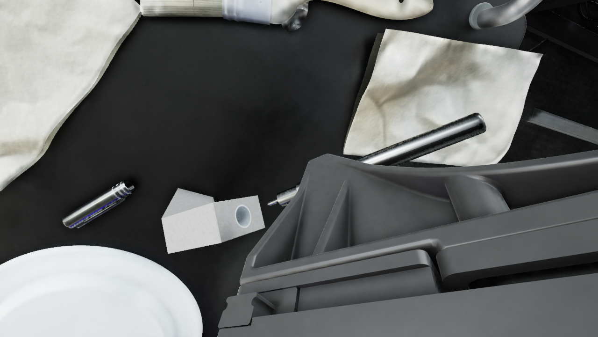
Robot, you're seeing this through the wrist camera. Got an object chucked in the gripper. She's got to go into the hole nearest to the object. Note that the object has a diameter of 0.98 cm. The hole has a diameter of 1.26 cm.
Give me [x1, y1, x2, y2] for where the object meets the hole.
[190, 130, 340, 280]
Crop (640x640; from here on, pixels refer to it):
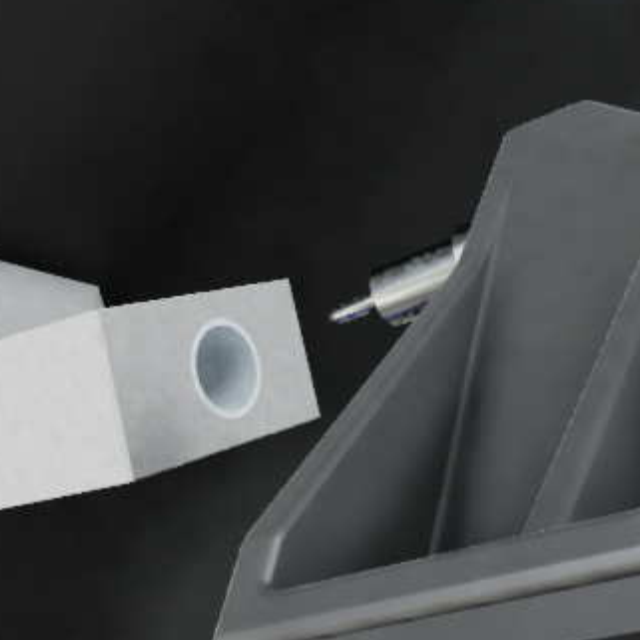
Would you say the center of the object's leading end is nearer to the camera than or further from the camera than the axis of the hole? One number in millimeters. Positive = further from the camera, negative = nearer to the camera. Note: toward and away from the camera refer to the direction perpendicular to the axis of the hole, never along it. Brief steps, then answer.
Leading end at [330, 317], hole at [227, 367]
Gap along the axis ≈ 26.5 mm
Pushed straight in, it lands at [182, 357]
Its miss has a component of 41.2 px nearer to the camera
Scale that way ≈ 4.95 px/mm
Offset = 41.2 / 4.95 = 8.3 mm
Final answer: -8.3
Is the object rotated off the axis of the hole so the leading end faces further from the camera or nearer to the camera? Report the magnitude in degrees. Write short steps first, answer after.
If it were straight, the object would be seen about 53° from end-on
It's seen about 57° from end-on
Its tail end leans 57 - 53 = 4° further from the camera, so its leading end points nearer to the camera
Final answer: Nearer, 4 degrees
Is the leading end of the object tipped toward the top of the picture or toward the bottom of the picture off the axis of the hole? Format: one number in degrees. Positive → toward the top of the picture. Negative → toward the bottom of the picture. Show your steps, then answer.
Leading end at [330, 317]
10 mm back along its center line: [393, 293]
If it were straight, that would be at [392, 301]
The difference has a component of 7.2 px toward the top of the picture
At about 8.06 px/mm, that's 7.2 / 8.06 = 0.9 mm
Its tail end leans asin(0.9 / 10) = 5° that way, so its leading end points toward the bottom of the picture
Final answer: -5
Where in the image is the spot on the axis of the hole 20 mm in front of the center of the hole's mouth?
[334, 340]
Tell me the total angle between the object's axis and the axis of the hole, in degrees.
6 degrees
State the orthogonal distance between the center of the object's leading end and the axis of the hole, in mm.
8.9 mm
